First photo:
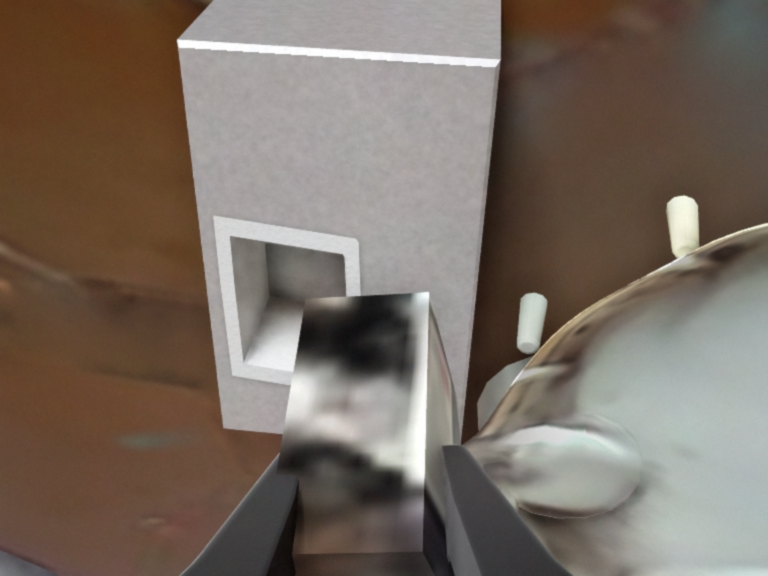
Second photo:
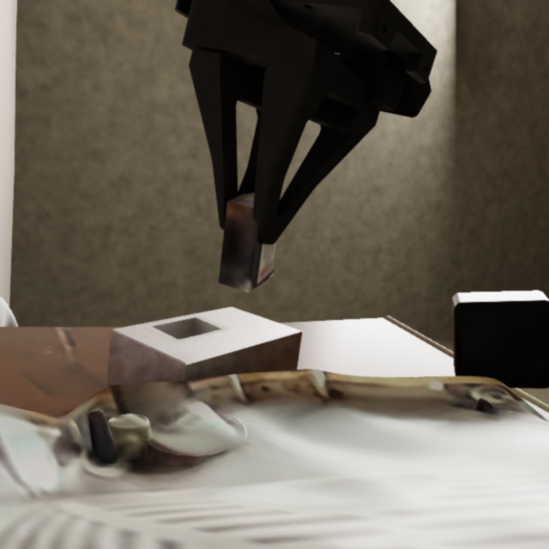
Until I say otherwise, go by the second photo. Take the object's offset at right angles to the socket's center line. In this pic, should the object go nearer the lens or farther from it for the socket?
Farther
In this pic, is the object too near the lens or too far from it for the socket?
Too near
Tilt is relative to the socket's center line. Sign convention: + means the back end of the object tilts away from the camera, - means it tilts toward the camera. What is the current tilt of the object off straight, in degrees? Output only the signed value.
-11
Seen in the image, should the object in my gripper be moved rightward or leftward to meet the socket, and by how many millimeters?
Leftward, 26.2 mm
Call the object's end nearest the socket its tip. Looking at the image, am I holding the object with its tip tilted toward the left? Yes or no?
No
